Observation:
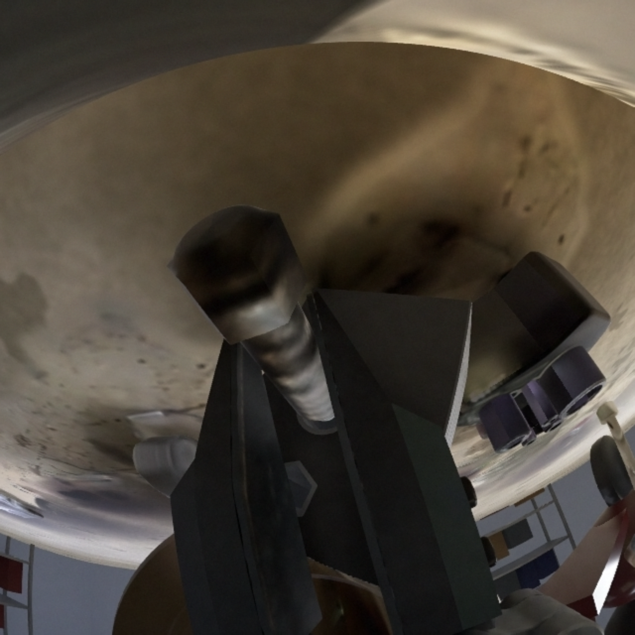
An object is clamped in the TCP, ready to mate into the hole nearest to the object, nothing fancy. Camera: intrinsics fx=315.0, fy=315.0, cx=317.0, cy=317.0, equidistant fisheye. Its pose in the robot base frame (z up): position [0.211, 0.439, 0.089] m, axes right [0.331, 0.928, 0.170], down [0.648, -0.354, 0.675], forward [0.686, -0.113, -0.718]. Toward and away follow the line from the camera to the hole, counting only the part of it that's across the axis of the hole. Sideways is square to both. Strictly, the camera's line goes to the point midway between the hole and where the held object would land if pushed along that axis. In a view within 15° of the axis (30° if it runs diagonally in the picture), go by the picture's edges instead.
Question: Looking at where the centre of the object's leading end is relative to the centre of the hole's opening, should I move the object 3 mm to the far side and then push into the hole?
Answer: Yes. It's already straight, so go ahead.
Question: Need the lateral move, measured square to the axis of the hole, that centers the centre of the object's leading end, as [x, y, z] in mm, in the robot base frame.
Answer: [0.0, -0.5, -2.7]
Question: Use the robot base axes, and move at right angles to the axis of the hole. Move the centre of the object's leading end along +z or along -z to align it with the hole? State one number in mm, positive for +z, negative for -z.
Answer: -3
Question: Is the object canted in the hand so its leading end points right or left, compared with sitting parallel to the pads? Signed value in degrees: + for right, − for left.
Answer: 1
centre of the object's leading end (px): (327, 411)
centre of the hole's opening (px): (325, 405)
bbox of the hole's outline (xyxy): [300, 382, 351, 429]
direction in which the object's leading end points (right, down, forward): [0.31, 0.66, 0.69]
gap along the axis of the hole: 2 mm
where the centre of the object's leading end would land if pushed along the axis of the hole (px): (329, 413)
